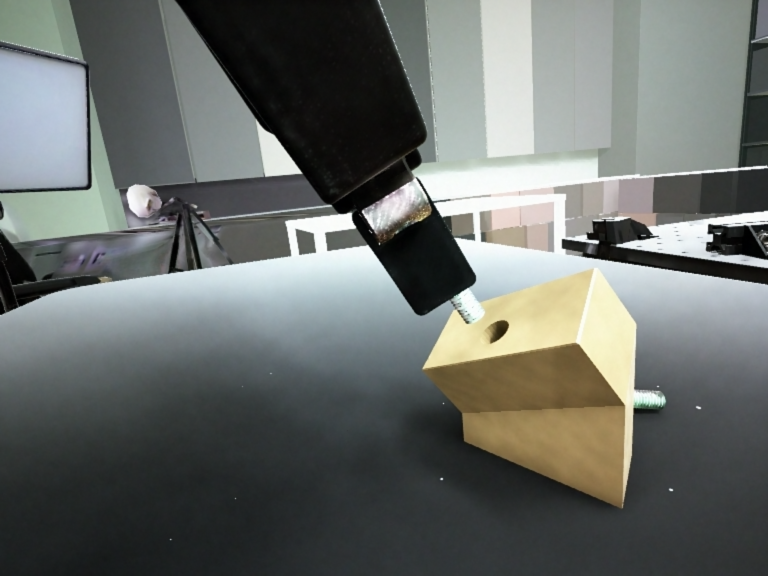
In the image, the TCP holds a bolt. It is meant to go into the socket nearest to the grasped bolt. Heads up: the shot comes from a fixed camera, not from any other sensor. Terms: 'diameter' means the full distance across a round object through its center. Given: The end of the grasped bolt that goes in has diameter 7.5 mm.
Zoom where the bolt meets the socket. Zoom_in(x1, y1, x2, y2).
zoom_in(440, 290, 540, 390)
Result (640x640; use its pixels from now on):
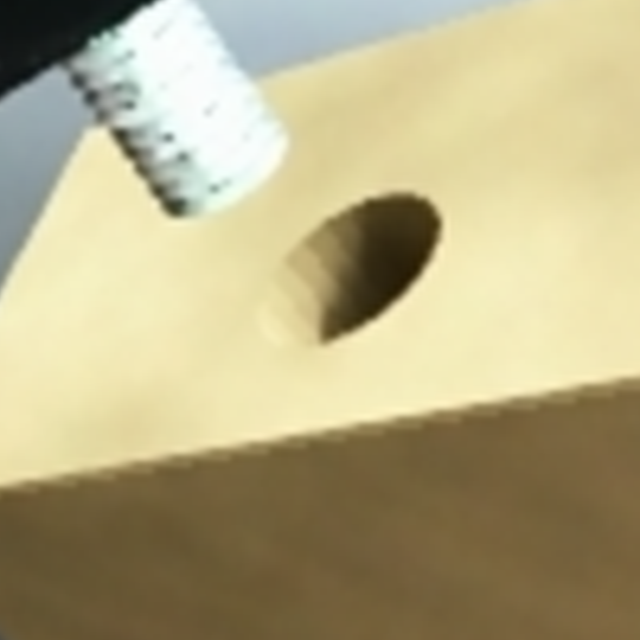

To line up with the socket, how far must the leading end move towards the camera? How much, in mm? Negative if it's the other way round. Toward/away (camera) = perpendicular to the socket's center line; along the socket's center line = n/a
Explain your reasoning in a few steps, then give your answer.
Leading end at (222, 170), socket at (348, 269)
Gap along the axis ≈ 9.6 mm
Pushed straight in, it lands at (328, 296)
Its miss has a component of 9.4 px closer to the camera
Scale that way ≈ 9.77 px/mm
Offset = 9.4 / 9.77 = 1.0 mm
So: -1.0

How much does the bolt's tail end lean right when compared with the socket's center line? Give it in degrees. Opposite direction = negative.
4
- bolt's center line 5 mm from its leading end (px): (171, 96)
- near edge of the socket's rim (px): (385, 312)
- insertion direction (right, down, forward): [0.64, 0.72, 0.27]
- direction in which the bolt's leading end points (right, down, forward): [0.59, 0.77, 0.25]
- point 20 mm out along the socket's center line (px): (125, 0)
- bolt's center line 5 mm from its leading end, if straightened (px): (166, 102)
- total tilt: 5°
